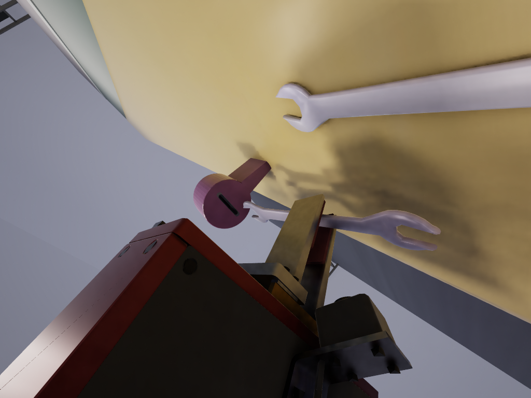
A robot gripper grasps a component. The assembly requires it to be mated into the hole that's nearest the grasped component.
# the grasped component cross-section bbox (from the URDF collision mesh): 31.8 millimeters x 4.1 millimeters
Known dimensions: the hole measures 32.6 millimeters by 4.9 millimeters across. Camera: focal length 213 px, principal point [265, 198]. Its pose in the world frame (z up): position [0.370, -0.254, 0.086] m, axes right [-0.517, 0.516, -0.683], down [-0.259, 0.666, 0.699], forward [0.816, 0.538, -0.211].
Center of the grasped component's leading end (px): [248, 211]
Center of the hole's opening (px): [228, 204]
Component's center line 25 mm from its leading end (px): [260, 212]
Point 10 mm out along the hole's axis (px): [232, 207]
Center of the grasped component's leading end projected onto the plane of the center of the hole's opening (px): [242, 207]
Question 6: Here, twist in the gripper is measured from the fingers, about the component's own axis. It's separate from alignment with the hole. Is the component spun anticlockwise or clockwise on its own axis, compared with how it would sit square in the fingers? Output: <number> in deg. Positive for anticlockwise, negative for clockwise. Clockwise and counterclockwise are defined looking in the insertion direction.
0
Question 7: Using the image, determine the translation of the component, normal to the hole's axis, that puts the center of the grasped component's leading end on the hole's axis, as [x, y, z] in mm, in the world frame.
[0.0, -14.7, 9.5]
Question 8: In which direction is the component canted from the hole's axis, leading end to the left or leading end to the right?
Left
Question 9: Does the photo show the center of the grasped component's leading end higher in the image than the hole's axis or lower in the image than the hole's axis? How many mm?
Lower, 6.0 mm
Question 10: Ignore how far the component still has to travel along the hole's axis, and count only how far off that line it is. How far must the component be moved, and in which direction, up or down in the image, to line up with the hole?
6.0 mm up
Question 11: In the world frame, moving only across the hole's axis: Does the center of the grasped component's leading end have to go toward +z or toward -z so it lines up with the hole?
+z
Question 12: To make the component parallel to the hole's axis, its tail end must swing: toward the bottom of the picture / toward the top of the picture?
Down
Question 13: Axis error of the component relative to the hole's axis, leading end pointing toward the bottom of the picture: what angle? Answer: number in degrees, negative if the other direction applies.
+13
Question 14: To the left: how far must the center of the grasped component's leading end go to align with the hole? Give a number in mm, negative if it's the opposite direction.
+16.5
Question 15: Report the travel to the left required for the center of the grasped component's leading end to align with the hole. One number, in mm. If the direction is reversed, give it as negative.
+16.5
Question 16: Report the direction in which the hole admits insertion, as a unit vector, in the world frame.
[1.00, 0.00, 0.00]
